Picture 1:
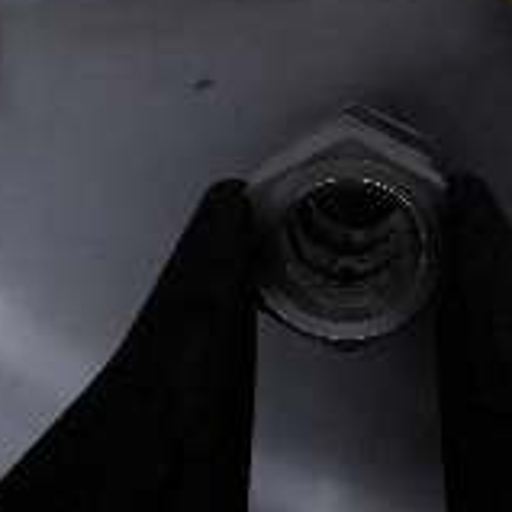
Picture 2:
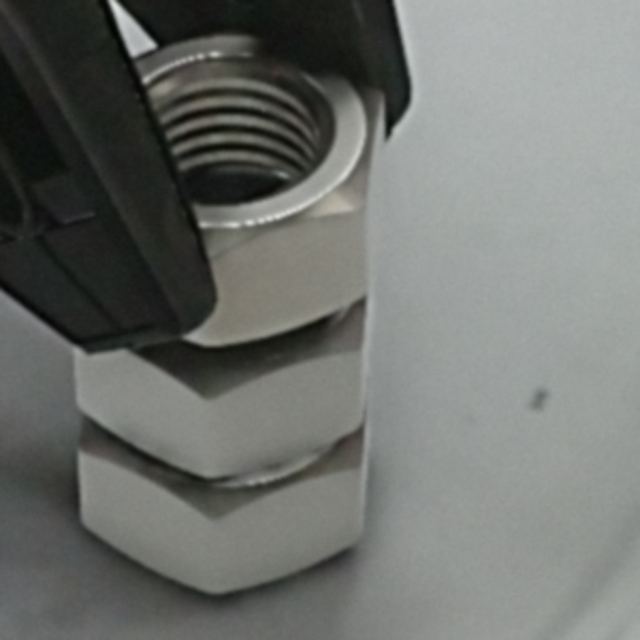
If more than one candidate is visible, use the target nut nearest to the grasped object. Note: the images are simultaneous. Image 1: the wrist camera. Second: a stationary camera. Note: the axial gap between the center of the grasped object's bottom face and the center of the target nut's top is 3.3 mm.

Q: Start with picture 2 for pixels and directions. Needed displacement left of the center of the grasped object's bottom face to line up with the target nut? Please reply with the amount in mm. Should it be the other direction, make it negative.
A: 0.4

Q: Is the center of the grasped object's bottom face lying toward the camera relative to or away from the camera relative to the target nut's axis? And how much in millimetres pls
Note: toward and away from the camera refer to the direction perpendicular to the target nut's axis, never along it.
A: 0.1 mm toward

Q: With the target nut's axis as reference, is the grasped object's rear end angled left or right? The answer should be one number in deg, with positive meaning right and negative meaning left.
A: -3

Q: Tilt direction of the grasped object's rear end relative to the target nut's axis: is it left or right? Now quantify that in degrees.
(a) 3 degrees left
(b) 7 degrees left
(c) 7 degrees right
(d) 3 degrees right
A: a

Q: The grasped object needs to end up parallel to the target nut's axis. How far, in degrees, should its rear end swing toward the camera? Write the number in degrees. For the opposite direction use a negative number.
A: 1
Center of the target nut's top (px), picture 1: [347, 222]
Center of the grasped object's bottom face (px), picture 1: [345, 224]
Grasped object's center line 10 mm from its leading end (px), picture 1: [347, 247]
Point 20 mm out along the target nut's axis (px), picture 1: [347, 261]
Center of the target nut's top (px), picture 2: [227, 265]
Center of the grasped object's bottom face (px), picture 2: [233, 238]
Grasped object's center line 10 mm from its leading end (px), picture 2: [226, 147]
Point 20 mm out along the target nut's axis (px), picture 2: [226, 86]
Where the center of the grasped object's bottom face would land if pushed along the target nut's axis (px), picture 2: [233, 266]
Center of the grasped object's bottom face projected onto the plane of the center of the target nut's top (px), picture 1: [345, 219]
